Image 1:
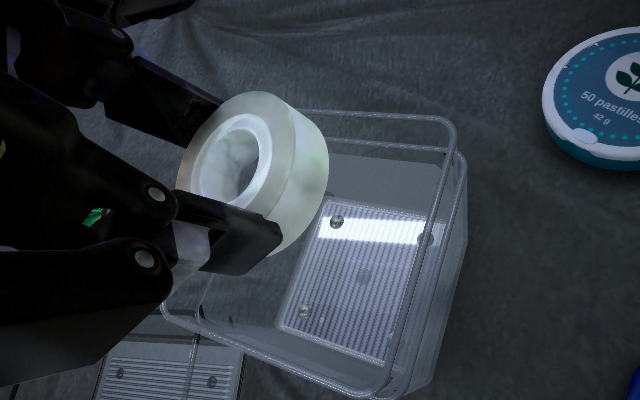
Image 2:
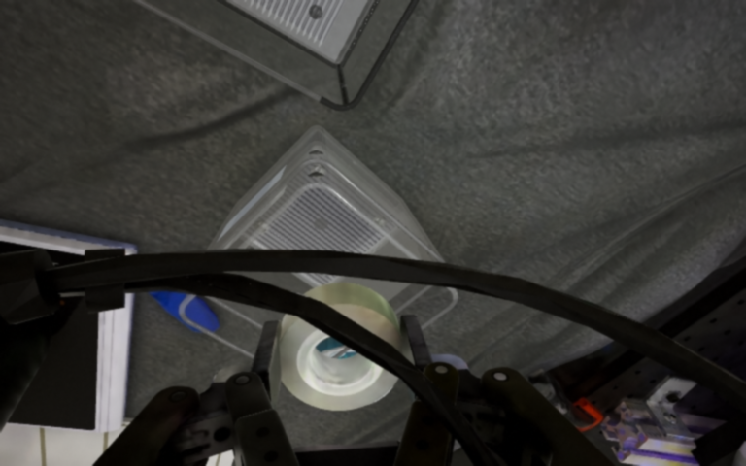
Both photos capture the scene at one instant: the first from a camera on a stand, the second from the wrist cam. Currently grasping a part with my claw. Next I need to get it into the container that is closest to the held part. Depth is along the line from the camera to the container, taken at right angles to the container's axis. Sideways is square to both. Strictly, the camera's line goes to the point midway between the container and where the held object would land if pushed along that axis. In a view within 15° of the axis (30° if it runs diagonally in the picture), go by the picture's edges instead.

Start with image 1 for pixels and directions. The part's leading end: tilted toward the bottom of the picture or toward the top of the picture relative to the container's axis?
up

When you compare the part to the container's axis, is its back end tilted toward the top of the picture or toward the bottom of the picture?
down

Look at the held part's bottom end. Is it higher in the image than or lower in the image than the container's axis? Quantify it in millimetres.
3.4 mm higher

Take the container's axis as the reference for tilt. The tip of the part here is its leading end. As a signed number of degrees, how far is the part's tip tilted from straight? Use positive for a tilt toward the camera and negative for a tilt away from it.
+3.6°

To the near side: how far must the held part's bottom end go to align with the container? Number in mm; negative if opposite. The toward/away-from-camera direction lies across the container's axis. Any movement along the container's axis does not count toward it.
7.2

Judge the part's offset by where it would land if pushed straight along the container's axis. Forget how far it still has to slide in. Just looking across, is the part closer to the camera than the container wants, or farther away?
farther away

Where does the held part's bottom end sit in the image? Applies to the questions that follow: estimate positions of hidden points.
(267, 183)

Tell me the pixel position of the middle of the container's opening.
(297, 221)

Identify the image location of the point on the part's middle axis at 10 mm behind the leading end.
(247, 174)

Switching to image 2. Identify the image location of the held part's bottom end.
(340, 334)

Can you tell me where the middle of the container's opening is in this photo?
(322, 306)

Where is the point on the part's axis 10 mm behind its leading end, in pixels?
(341, 348)

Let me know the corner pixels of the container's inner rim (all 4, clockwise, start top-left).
(176, 315), (315, 181), (460, 299), (327, 396)

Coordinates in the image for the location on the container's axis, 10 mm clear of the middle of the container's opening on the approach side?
(322, 321)

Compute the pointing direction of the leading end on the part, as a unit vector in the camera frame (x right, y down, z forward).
[-0.09, -0.38, 0.92]

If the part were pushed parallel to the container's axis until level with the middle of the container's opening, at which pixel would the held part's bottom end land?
(338, 306)

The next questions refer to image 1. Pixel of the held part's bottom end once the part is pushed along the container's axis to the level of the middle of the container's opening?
(291, 205)
